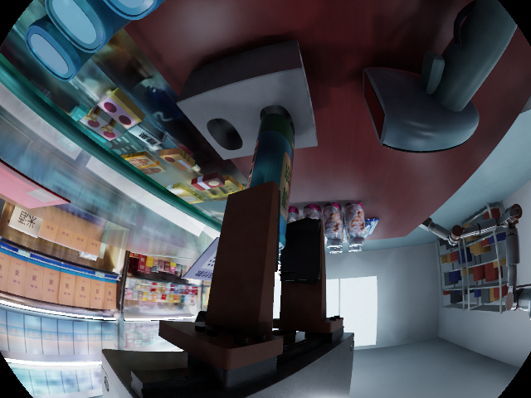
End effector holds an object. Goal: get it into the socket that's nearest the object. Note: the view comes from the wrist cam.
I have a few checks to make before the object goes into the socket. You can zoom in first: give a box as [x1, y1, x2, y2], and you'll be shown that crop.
[200, 60, 340, 200]
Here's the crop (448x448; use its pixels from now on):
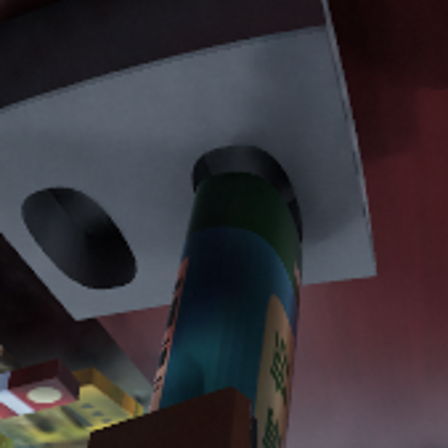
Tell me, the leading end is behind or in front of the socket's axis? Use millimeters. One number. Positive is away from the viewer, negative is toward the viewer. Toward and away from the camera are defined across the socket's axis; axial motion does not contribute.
0.3
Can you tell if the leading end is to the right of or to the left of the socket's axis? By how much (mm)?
right, 0.2 mm
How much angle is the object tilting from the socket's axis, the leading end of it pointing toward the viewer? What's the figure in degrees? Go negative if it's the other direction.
-1
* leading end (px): [250, 235]
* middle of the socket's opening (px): [250, 209]
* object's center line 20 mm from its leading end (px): [240, 307]
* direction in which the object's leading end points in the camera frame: [0.14, -0.91, 0.40]
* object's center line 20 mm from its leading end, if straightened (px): [250, 308]
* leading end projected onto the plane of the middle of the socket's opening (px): [251, 210]
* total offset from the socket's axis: 0.4 mm
